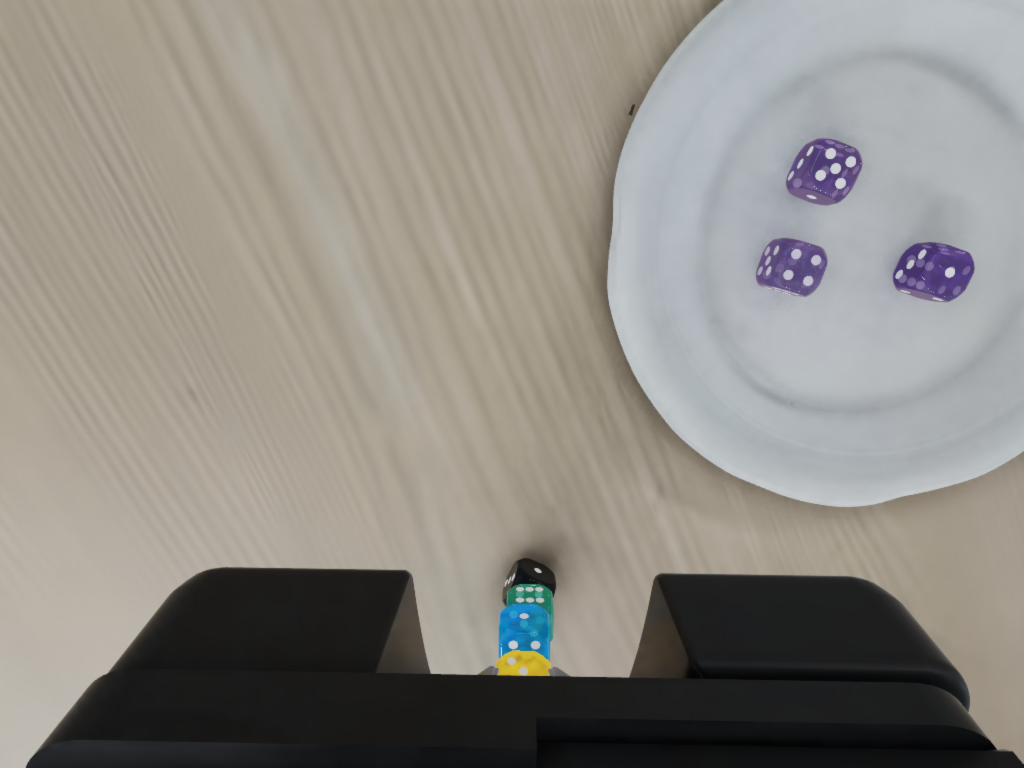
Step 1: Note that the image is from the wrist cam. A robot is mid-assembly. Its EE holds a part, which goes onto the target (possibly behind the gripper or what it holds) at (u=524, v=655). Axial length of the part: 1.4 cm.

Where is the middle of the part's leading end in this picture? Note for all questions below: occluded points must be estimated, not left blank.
(523, 667)

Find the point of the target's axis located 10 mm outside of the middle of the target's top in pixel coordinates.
(525, 681)

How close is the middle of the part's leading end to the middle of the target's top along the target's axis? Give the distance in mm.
2.6 mm

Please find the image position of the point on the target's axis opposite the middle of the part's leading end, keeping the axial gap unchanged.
(524, 661)

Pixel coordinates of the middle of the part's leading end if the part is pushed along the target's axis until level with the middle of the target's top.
(522, 660)

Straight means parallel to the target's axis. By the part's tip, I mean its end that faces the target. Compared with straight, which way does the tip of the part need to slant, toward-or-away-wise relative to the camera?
Away from the camera

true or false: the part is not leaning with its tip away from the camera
true

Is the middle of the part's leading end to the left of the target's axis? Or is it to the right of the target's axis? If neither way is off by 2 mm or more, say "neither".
neither

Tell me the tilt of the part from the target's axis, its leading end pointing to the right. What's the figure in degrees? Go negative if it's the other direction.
1

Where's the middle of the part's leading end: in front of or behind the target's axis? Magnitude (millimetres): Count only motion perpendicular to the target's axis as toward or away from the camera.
Behind, 1.8 mm

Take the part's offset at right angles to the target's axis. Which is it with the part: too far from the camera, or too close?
Too far from the camera, 1.8 mm.
